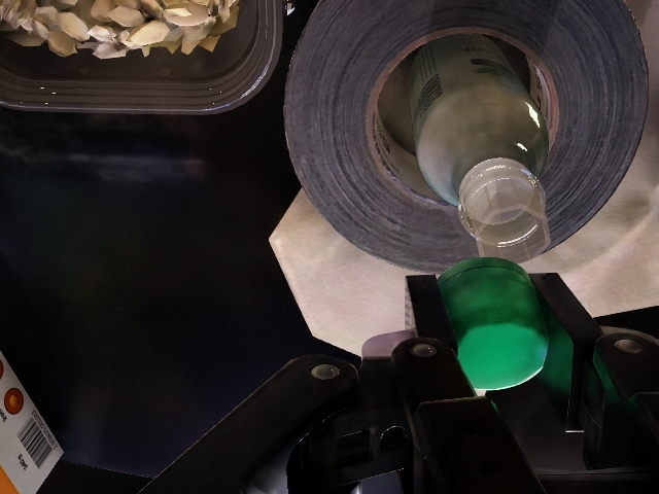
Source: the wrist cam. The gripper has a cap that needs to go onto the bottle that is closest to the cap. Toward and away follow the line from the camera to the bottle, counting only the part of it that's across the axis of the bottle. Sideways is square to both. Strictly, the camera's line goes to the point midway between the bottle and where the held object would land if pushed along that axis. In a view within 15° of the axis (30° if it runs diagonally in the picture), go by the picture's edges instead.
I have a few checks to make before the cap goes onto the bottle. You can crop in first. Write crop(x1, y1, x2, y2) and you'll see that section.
crop(310, 190, 540, 420)
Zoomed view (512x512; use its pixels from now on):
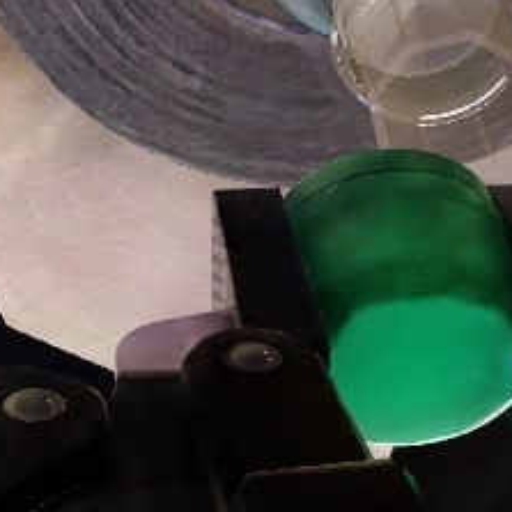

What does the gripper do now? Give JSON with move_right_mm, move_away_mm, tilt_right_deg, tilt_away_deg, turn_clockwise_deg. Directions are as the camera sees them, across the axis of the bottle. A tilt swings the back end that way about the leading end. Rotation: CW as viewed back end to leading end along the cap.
{"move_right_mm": 11.8, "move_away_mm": 0.0, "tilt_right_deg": 1, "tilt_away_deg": -11, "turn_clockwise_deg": 0}
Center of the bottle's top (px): [451, 106]
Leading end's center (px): [380, 231]
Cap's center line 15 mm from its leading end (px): [403, 332]
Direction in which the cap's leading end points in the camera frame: [0.02, -0.65, 0.76]
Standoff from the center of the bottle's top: 22.3 mm
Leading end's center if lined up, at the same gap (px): [485, 204]
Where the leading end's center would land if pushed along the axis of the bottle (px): [358, 131]
